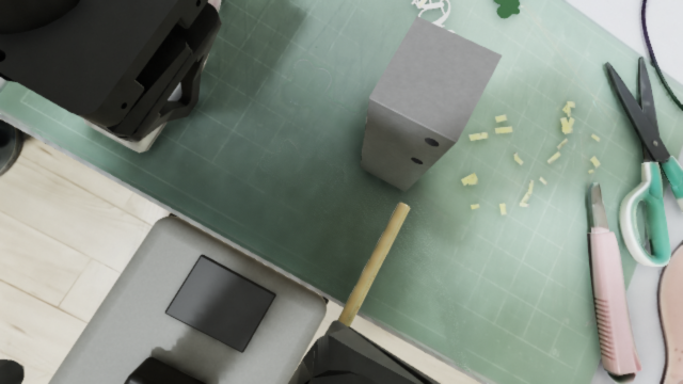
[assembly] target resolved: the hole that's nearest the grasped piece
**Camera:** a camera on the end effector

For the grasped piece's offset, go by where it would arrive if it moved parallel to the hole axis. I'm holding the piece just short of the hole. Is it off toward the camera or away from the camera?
It's off away from the camera.
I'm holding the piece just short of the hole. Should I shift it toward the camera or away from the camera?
I should shift it toward the camera.
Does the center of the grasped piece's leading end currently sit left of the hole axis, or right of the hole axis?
Right
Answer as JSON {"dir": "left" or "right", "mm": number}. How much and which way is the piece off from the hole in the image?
{"dir": "right", "mm": 2.3}
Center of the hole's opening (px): [431, 142]
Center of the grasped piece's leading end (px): [404, 204]
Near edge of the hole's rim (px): [433, 139]
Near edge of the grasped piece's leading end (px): [405, 203]
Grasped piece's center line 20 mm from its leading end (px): [382, 248]
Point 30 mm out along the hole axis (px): [396, 207]
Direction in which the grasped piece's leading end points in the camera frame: [0.48, -0.86, 0.17]
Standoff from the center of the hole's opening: 26.0 mm
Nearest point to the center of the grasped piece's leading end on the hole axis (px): [401, 198]
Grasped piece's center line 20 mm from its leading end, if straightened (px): [381, 247]
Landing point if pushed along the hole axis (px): [432, 152]
